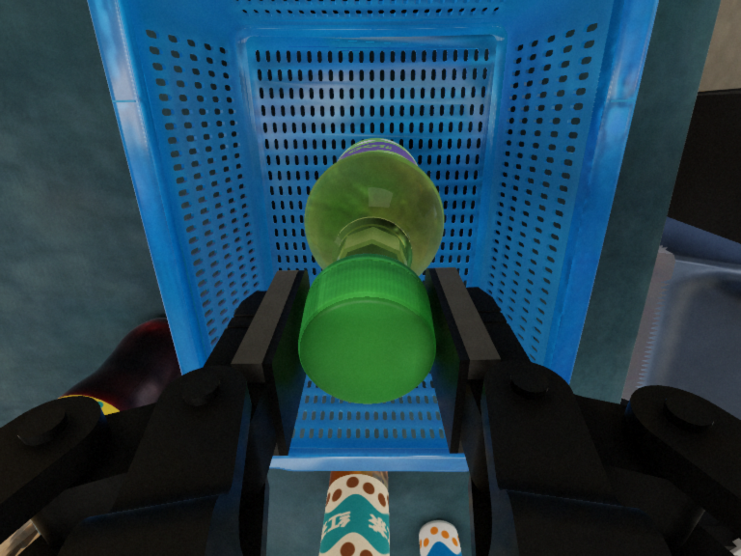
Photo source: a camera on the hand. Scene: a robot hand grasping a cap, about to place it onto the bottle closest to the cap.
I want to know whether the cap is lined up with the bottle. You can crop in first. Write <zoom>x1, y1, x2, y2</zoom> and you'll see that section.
<zoom>210, 140, 450, 380</zoom>
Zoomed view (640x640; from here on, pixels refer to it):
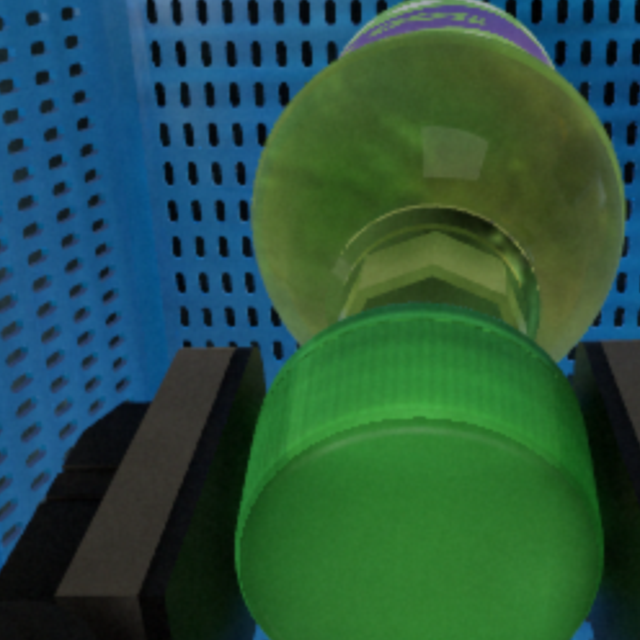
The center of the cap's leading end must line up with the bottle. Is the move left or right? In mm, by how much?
0.3 mm right
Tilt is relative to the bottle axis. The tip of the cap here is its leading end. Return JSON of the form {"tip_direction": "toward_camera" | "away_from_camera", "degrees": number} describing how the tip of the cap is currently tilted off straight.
{"tip_direction": "toward_camera", "degrees": 4}
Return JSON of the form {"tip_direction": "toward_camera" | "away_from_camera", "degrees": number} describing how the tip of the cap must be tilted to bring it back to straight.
{"tip_direction": "away_from_camera", "degrees": 4}
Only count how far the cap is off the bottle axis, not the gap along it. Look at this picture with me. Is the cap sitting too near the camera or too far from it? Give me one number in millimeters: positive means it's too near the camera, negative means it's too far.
+4.6 mm
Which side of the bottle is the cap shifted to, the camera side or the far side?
The camera side, 4.6 mm.
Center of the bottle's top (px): (429, 361)
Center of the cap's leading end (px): (421, 450)
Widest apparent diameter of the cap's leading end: 327 px
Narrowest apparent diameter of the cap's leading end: 277 px
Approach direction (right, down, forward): [0.02, -0.40, 0.92]
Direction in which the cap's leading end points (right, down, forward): [0.00, -0.46, 0.89]
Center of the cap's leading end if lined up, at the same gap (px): (422, 492)
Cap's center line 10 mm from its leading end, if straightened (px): (417, 505)
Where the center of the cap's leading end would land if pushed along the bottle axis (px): (429, 326)
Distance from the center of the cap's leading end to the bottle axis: 4.6 mm
